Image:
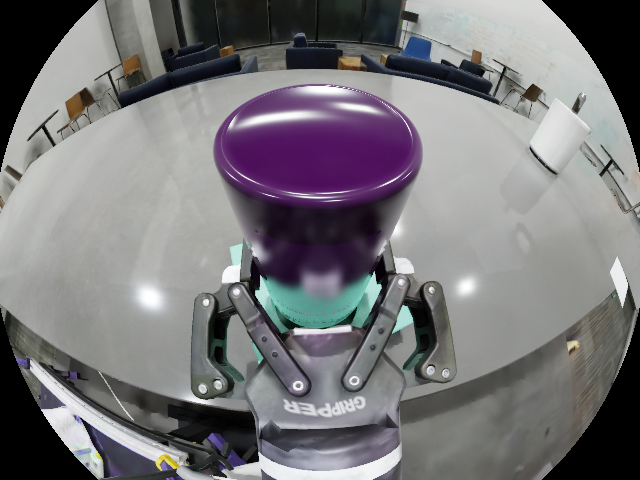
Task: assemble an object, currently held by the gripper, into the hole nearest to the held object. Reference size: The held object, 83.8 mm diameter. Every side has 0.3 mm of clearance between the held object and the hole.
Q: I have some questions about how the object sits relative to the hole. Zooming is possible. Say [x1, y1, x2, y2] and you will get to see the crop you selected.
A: [110, 120, 450, 460]
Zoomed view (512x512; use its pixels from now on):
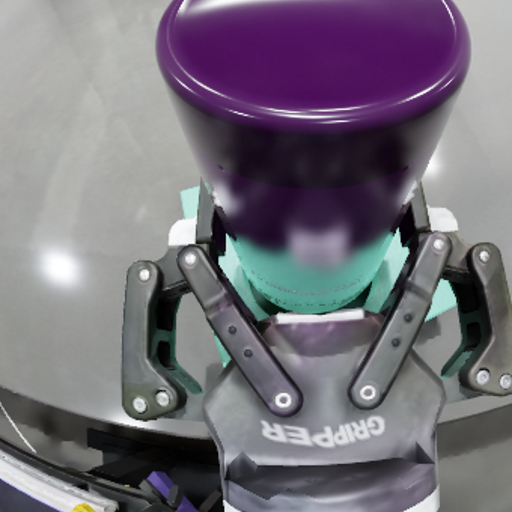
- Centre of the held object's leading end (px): [310, 244]
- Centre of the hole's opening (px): [311, 259]
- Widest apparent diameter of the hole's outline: 138 px
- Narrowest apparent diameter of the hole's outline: 129 px
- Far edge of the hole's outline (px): [313, 198]
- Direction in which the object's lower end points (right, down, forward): [-0.02, 0.48, 0.88]

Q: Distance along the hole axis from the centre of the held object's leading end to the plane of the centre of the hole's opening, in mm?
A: Unclear from this far: about 0 to 10 mm. A closer look would help.
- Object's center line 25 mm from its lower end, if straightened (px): [310, 227]
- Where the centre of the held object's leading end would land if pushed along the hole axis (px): [310, 247]

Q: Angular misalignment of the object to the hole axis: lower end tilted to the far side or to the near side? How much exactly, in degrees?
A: 3° to the far side

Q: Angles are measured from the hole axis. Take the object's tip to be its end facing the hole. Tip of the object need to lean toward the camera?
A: Yes

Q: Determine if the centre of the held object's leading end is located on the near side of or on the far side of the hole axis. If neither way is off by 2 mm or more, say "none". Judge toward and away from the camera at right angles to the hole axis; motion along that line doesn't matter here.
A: Far side

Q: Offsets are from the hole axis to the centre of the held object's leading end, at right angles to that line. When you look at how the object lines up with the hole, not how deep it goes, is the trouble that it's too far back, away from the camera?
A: Yes
